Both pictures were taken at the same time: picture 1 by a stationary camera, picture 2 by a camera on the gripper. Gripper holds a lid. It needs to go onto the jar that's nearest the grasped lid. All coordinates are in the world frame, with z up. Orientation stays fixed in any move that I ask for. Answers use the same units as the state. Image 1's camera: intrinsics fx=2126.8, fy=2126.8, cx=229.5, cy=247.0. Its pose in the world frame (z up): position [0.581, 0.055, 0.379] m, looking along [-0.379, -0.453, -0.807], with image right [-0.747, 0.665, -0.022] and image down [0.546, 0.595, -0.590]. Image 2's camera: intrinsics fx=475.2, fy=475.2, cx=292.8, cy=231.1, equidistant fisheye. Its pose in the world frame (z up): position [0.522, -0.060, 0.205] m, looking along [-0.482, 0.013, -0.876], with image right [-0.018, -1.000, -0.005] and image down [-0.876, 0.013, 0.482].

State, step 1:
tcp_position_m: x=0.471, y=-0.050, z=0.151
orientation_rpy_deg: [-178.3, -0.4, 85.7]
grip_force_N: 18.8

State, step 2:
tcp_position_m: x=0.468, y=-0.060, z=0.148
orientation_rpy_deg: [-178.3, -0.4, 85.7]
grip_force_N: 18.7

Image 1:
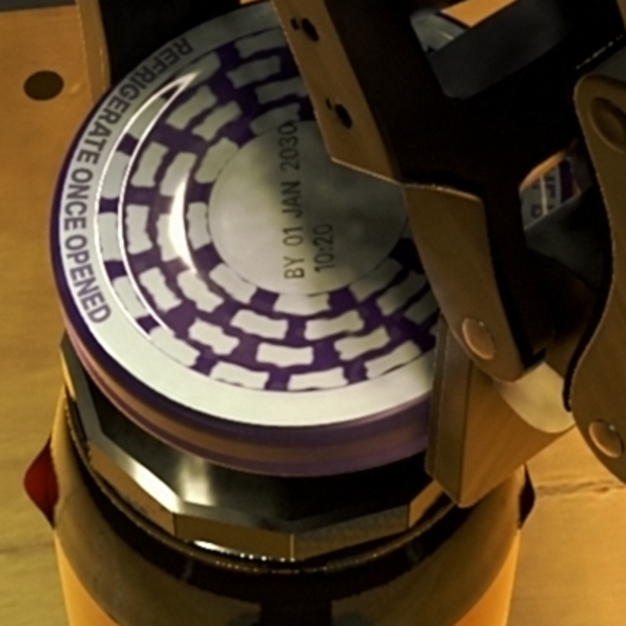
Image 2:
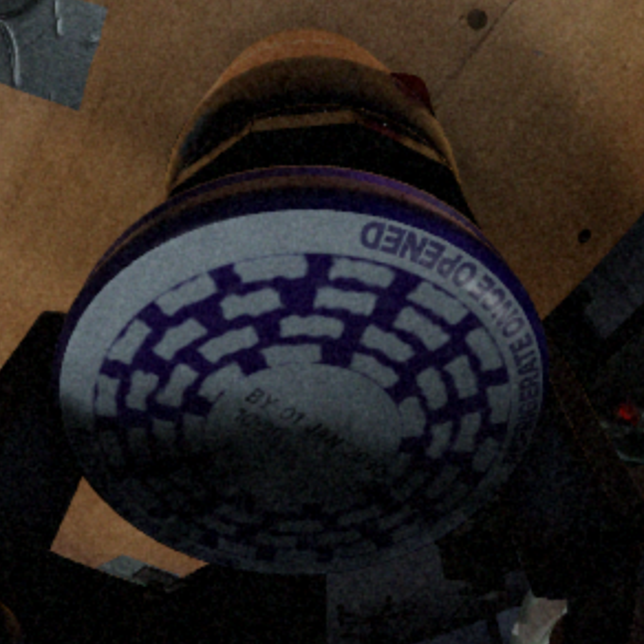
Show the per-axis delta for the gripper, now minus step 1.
x=-0.003, y=-0.010, z=-0.003

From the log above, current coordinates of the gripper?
x=0.468, y=-0.060, z=0.148

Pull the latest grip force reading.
18.7 N
